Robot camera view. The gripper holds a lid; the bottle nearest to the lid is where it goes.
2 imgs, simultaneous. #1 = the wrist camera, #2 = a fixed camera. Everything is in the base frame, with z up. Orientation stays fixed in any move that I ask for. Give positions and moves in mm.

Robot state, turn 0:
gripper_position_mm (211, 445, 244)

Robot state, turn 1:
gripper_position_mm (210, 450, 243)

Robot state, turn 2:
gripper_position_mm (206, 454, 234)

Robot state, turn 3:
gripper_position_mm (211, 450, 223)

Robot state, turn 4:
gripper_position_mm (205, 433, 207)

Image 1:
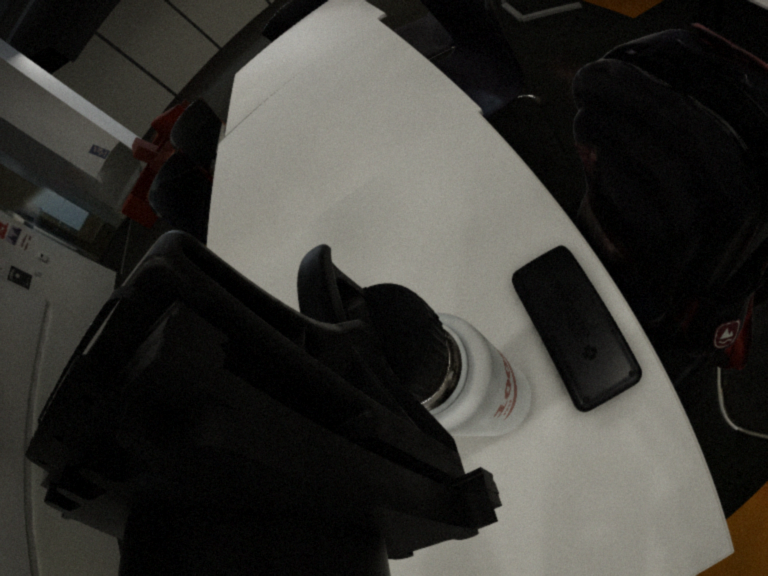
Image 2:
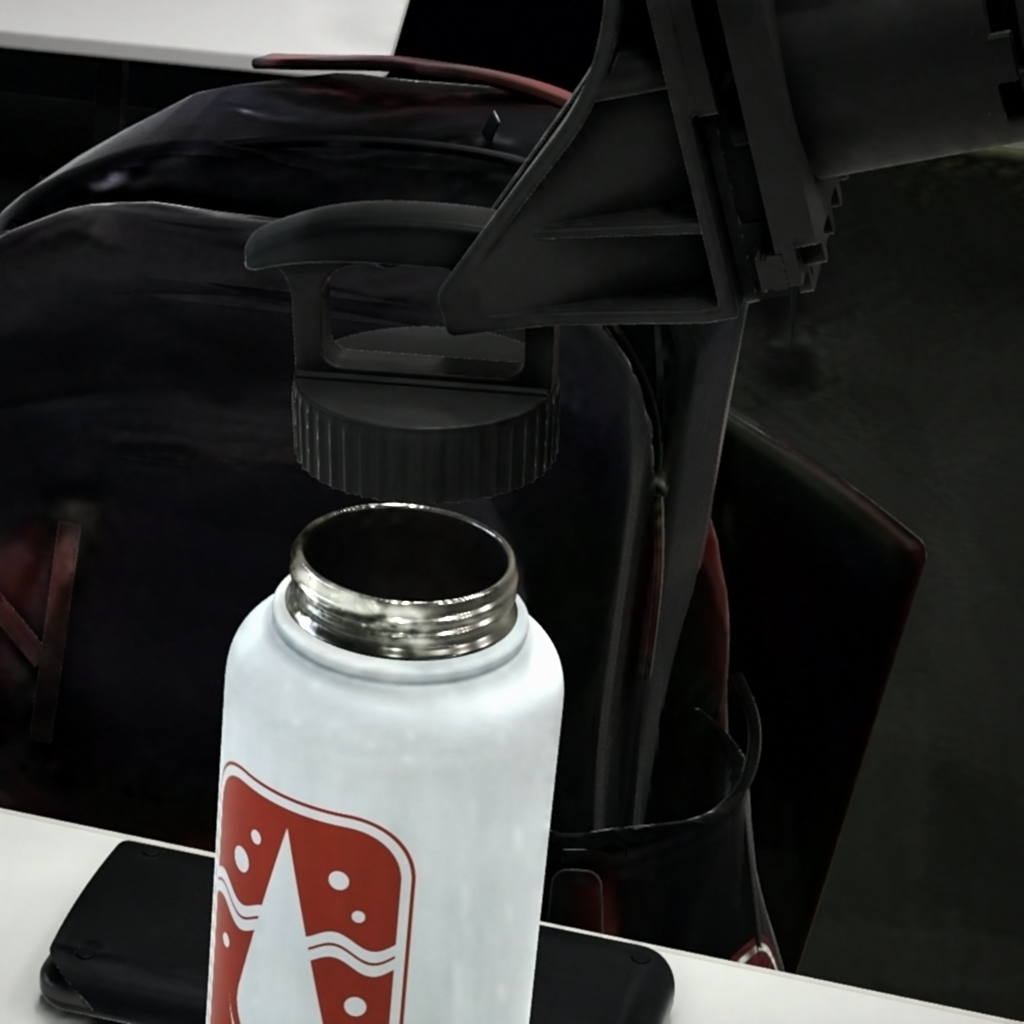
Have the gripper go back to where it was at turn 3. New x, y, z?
(211, 450, 223)
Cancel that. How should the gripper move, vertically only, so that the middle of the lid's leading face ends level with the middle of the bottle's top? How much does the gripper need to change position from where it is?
(0, 0, -29)
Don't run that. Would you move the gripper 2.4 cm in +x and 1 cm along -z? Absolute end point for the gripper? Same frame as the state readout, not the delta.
(229, 433, 197)
